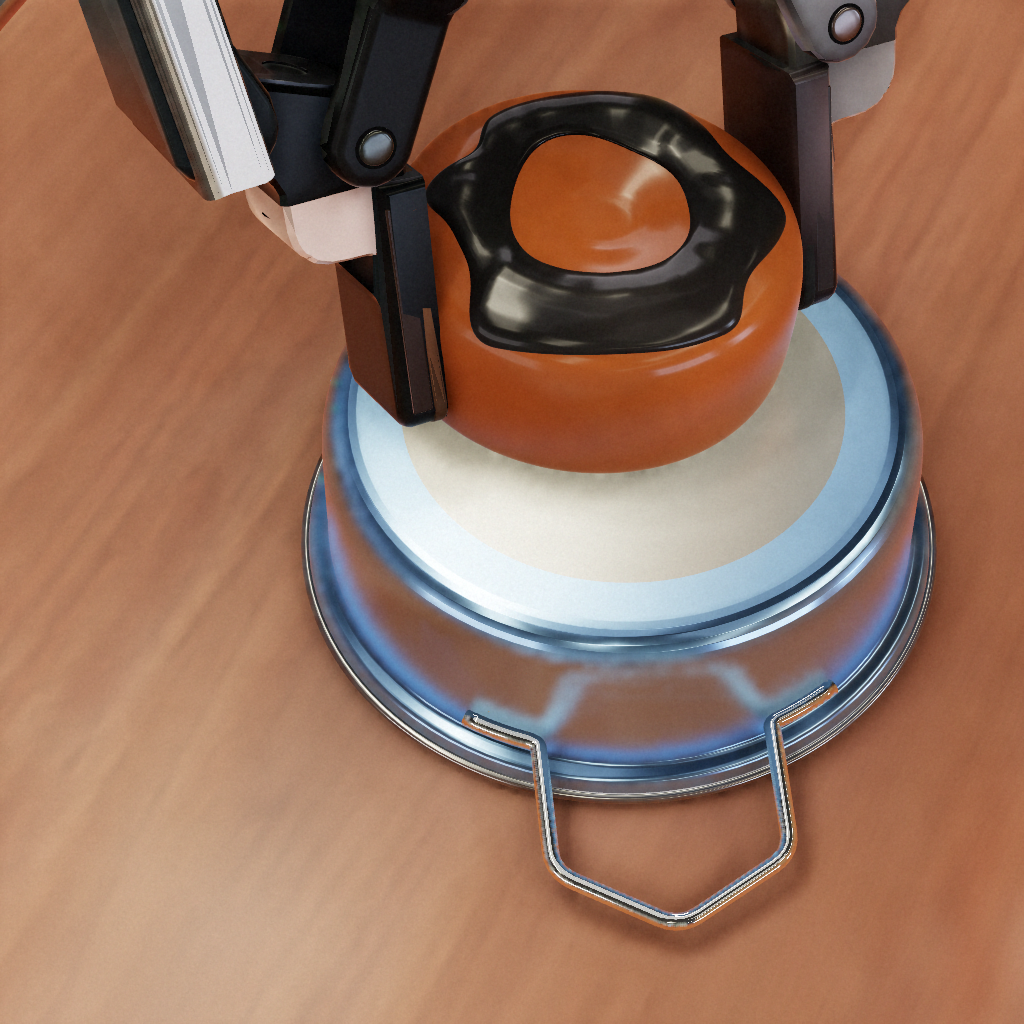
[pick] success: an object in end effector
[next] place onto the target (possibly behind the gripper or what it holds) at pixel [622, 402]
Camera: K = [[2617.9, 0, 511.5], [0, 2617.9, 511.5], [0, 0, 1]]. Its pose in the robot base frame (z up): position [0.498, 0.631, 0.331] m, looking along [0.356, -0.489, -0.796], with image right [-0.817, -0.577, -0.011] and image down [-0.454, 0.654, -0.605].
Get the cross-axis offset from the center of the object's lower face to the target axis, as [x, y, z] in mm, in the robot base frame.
[-9.2, 3.4, 0.0]
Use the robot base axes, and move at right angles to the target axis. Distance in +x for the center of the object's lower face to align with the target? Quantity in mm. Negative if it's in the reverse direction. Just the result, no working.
-9.2
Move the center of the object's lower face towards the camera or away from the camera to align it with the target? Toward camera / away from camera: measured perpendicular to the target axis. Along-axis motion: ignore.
towards
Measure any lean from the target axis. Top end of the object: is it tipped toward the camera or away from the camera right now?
away
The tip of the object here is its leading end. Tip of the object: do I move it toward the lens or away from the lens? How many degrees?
Away from the lens, 4°
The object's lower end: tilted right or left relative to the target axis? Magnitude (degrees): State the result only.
left, 4°
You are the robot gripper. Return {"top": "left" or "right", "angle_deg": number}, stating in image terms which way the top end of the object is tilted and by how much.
{"top": "right", "angle_deg": 4}
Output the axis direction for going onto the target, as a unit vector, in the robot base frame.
[0.00, 0.00, -1.00]
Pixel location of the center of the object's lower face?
(583, 332)
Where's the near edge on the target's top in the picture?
(617, 642)
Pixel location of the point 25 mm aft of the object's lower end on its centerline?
(599, 207)
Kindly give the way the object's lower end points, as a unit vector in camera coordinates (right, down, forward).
[-0.07, 0.65, 0.76]
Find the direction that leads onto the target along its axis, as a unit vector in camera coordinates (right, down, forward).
[0.01, 0.61, 0.80]
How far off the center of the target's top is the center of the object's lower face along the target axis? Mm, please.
6.5 mm
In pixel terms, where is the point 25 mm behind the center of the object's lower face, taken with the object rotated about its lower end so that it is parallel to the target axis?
(585, 214)
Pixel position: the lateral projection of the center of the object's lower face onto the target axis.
(623, 373)
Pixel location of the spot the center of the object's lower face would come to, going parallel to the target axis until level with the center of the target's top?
(583, 360)
